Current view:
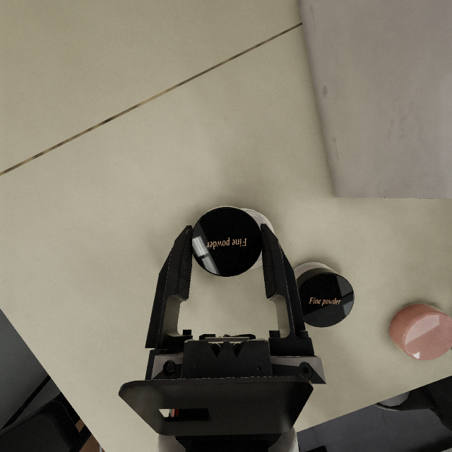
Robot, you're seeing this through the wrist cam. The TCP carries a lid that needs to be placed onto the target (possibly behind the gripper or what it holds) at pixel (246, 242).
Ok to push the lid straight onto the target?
No. Shift the lid 17 mm right and 4 mm down in the image. Then slide it straight on.
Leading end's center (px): (226, 239)
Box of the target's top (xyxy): [217, 213, 275, 269]
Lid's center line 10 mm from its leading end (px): (226, 242)
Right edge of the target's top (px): (276, 242)
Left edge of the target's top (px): (217, 242)
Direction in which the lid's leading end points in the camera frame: [-0.01, -0.16, 0.99]
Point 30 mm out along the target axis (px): (252, 254)
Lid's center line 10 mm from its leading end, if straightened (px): (226, 242)
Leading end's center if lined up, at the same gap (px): (247, 244)
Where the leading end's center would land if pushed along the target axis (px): (226, 237)
